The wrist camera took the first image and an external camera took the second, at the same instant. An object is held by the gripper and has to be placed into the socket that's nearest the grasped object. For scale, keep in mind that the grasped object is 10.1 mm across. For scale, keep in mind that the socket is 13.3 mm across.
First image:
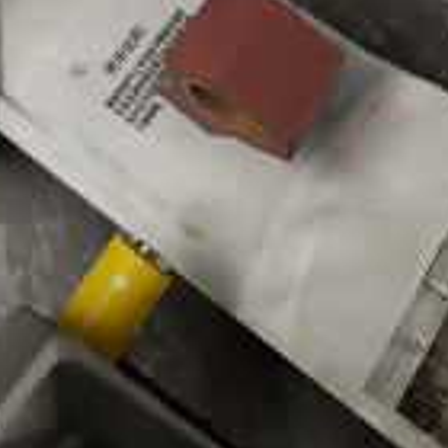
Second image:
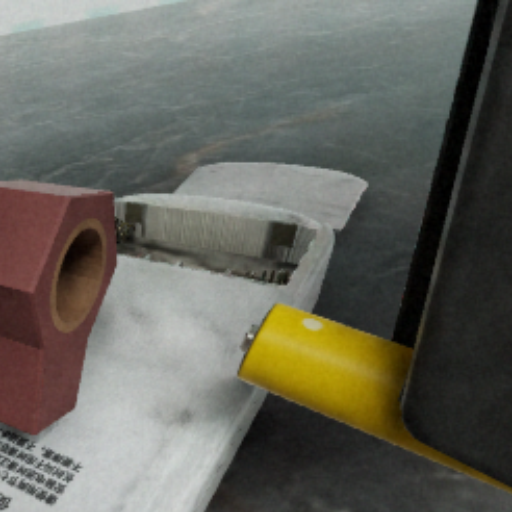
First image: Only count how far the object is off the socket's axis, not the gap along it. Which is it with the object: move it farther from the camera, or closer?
Move it closer to the camera, 4 mm.
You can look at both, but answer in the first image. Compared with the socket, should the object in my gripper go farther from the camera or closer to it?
It should go closer to the camera.
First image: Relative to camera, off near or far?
Far
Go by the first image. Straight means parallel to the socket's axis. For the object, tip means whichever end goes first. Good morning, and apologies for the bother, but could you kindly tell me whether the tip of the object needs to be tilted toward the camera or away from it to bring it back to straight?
Away
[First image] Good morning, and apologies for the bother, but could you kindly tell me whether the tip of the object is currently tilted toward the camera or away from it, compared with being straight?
Toward
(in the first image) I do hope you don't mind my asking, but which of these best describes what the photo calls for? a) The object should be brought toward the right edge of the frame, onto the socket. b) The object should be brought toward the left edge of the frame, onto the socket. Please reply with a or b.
b
